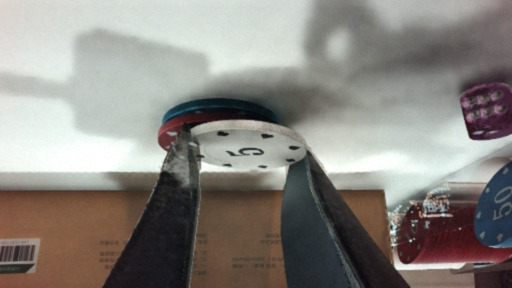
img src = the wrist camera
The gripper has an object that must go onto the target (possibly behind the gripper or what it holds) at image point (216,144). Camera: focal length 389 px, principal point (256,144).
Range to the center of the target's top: 13.1 cm
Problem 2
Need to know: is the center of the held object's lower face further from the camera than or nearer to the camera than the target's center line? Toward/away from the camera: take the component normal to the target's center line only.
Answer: Nearer
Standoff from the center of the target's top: 2 mm
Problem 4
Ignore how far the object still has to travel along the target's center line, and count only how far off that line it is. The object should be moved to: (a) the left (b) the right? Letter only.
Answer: a
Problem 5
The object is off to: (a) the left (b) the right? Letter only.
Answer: b
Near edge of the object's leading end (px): (248,119)
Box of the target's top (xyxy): [157, 121, 274, 163]
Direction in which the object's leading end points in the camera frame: [0.04, -0.94, 0.34]
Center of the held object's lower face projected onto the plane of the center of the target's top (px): (245,137)
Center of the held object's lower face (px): (245,143)
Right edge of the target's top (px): (274,145)
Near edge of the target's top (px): (214,120)
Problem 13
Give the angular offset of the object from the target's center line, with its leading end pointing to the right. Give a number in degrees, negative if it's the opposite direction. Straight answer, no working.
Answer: 3
